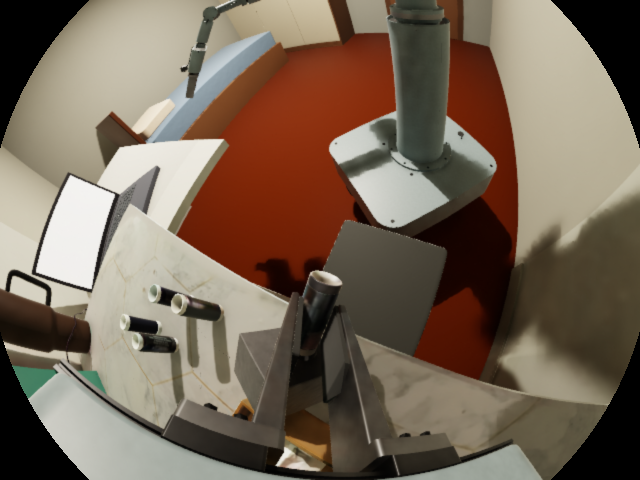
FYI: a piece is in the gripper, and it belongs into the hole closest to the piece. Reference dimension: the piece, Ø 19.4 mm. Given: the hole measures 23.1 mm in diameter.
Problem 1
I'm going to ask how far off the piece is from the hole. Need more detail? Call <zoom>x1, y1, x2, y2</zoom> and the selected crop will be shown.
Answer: <zoom>260, 260, 390, 390</zoom>
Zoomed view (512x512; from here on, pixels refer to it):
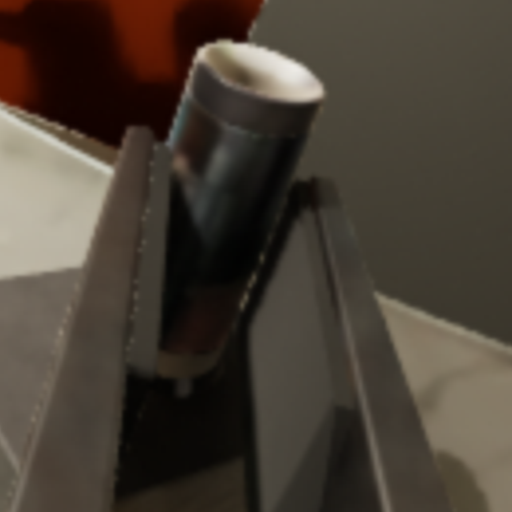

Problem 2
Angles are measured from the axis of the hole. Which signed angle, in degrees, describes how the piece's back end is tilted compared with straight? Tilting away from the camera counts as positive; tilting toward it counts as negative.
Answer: +3°

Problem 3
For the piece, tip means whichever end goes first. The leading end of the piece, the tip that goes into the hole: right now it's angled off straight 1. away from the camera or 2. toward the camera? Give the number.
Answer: 2

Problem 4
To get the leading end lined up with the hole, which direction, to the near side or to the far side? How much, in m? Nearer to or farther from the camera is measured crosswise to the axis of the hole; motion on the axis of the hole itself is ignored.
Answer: 0.000 m
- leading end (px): [163, 340]
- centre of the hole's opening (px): [158, 345]
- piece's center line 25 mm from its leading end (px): [207, 222]
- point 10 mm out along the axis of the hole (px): [174, 304]
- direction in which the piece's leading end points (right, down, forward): [-0.31, 0.93, 0.21]
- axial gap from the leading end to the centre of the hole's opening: 0.002 m
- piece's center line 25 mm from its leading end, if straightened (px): [206, 227]
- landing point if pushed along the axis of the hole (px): [160, 347]
